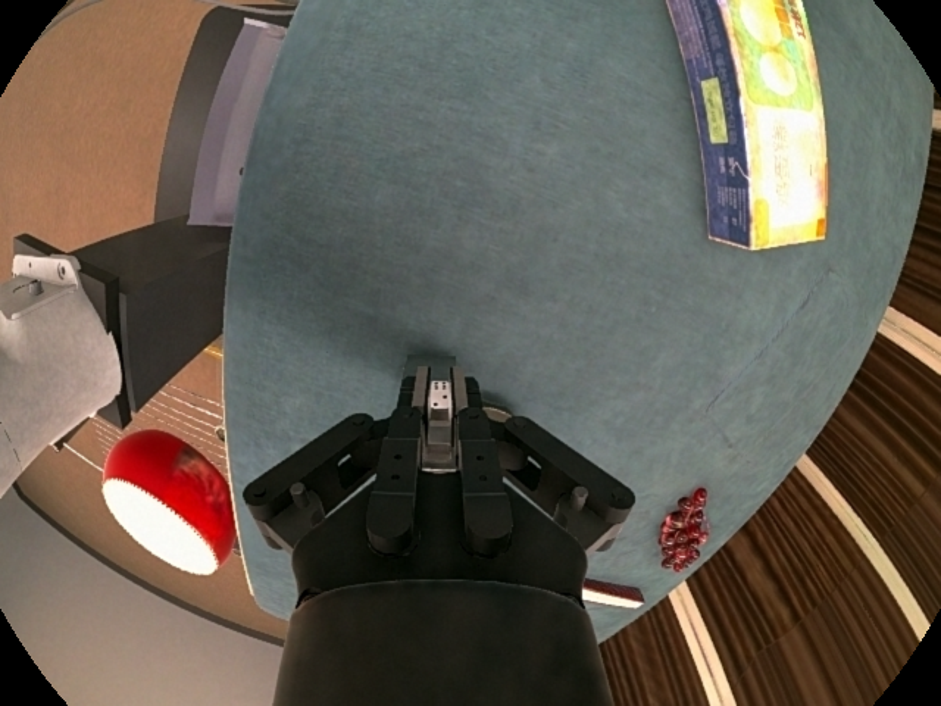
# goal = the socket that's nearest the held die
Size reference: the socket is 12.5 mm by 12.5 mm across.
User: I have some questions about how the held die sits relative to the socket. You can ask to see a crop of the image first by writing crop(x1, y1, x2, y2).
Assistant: crop(360, 330, 510, 480)
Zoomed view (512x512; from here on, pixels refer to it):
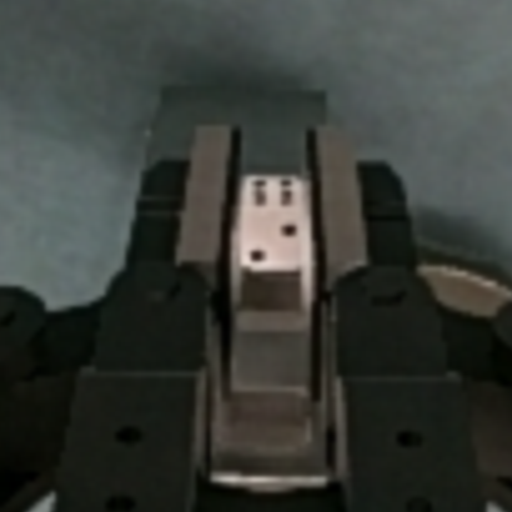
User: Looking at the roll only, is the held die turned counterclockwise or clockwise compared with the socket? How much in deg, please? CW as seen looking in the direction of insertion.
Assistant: Hard to tell from this view: somewhere between 6° clockwise and 22° counterclockwise. A closer look or another angle would help.
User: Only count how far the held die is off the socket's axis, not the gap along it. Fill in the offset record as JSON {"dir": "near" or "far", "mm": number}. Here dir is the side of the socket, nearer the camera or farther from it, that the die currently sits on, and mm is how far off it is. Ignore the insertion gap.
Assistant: {"dir": "near", "mm": 3}
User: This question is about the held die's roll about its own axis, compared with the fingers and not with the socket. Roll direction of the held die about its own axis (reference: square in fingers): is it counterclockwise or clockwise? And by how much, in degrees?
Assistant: Hard to tell from this view: probably between 3° clockwise and 25° counterclockwise. A closer look or another angle would help.
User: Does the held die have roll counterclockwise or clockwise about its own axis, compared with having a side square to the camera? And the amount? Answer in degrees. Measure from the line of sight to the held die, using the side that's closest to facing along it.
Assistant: Hard to tell from this view: probably between 20° clockwise and 8° counterclockwise. A closer look or another angle would help.
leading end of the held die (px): (272, 253)
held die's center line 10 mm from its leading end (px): (273, 197)
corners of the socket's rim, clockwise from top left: (230, 277), (307, 279), (307, 327), (226, 324)
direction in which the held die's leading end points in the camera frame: [-0.06, 0.90, 0.44]
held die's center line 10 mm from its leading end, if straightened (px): (273, 198)
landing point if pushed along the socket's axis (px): (270, 311)
